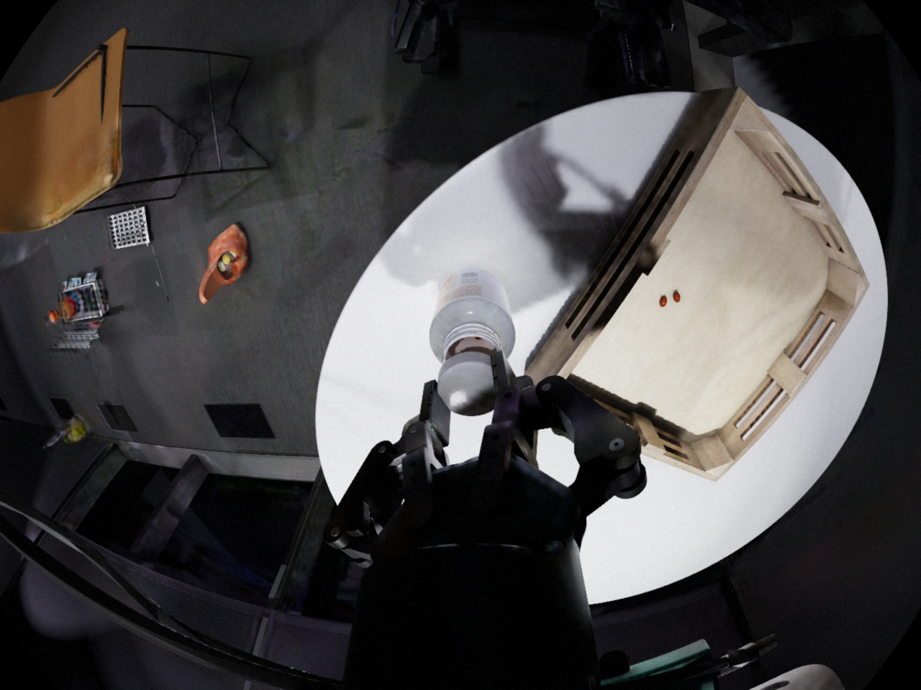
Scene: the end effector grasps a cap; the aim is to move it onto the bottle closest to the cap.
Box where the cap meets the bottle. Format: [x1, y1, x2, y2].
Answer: [400, 310, 550, 460]
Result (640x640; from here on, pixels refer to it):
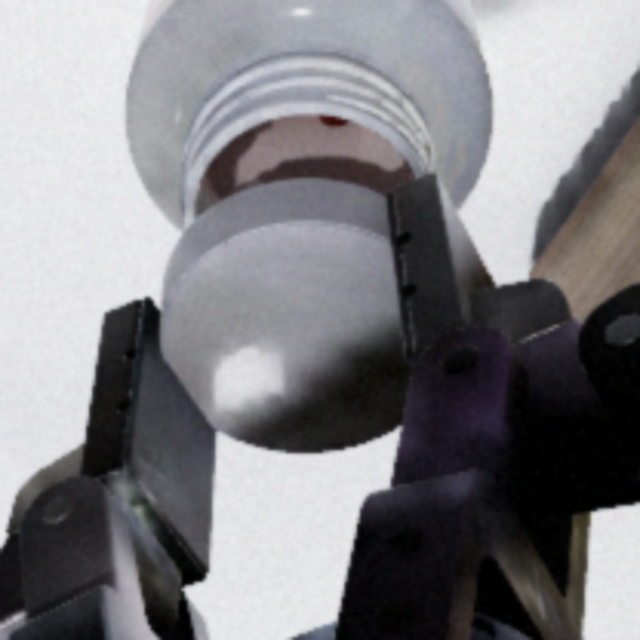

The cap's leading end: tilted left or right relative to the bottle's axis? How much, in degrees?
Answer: Left, 1.1°

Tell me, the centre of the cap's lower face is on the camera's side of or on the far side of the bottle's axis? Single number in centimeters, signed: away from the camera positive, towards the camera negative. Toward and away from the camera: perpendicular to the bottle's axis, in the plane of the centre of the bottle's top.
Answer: 1.2

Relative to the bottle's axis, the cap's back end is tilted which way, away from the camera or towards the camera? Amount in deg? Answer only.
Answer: Away, 1.3°

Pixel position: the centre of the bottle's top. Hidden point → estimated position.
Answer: (309, 214)

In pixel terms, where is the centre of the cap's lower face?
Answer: (305, 298)

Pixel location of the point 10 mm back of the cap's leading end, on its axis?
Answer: (307, 342)

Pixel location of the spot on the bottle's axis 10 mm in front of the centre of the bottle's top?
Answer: (308, 254)

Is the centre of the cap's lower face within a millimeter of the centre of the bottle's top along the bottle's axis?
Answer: No

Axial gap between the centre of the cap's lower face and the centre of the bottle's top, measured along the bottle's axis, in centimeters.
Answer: 0.4 cm

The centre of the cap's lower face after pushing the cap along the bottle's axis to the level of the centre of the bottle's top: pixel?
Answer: (306, 284)

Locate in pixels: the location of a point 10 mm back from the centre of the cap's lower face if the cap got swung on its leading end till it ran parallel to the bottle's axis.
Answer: (305, 341)
